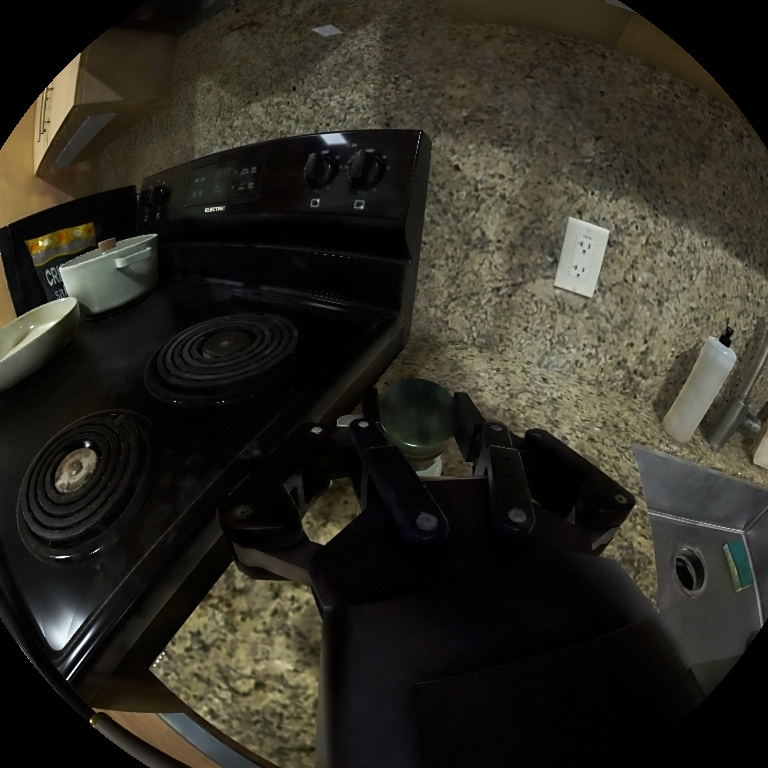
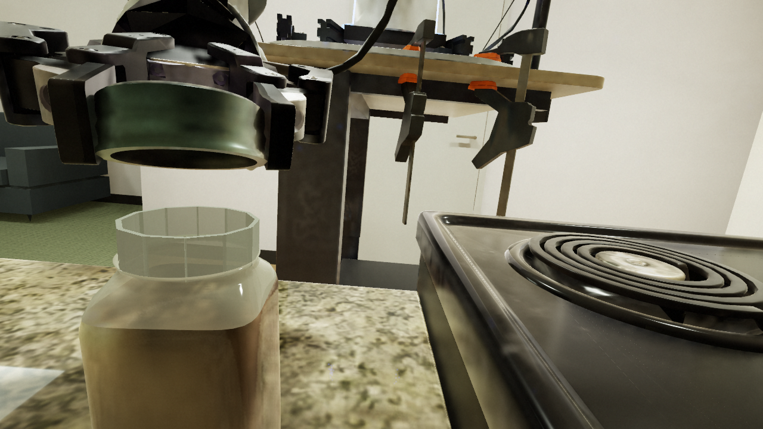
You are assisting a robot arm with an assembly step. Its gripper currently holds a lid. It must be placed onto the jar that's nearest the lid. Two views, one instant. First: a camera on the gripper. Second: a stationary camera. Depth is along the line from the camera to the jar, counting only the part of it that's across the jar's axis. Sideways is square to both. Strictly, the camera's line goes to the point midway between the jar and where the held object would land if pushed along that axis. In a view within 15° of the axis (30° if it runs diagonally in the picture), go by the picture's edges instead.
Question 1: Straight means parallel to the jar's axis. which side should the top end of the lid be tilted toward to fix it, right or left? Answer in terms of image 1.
left
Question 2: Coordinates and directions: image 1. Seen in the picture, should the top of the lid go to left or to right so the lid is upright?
left
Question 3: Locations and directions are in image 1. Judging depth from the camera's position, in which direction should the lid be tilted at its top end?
Away from the camera's position
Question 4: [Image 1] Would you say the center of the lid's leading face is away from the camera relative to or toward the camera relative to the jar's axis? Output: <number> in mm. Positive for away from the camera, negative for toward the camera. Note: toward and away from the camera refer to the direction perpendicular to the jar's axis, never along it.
0
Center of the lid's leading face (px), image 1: (413, 426)
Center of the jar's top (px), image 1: (409, 448)
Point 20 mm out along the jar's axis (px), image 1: (413, 423)
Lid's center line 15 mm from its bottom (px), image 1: (418, 410)
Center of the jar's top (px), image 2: (192, 219)
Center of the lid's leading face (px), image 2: (190, 161)
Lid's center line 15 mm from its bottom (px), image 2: (188, 110)
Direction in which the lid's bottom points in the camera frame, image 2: [0.02, 1.00, 0.00]
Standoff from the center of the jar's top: 18 mm
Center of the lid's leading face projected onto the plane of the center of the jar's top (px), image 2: (191, 219)
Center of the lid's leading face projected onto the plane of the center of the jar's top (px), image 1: (409, 448)
